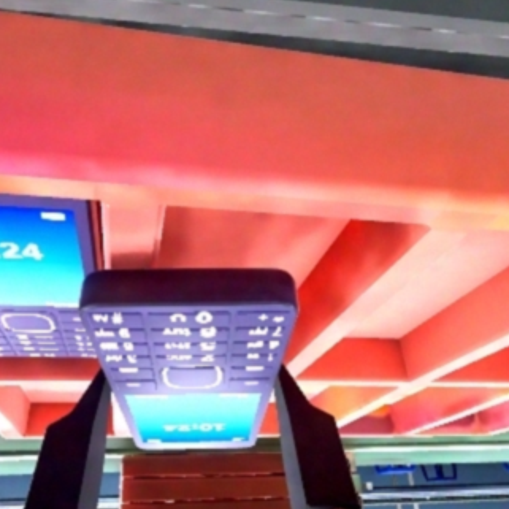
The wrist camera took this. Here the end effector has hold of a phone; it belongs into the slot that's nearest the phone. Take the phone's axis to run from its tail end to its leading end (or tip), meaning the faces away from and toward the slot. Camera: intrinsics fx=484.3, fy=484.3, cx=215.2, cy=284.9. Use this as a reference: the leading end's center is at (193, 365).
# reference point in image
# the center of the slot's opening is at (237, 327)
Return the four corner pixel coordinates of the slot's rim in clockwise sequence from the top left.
(159, 204), (434, 224), (270, 380), (137, 379)
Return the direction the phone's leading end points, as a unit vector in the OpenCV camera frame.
[-0.02, -0.84, 0.54]
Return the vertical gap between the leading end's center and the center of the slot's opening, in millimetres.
9 mm
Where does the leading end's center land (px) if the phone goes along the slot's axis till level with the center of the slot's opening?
(193, 341)
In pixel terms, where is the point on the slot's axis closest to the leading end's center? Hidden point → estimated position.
(238, 352)
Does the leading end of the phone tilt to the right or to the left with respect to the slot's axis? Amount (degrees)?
right, 0.6°
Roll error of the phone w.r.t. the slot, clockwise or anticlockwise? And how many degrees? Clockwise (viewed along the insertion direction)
anticlockwise, 8.7°
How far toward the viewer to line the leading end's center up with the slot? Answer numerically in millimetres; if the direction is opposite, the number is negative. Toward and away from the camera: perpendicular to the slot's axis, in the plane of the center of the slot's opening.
+13
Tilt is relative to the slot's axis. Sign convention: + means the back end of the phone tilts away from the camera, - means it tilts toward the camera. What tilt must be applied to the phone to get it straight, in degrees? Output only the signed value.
+7.0
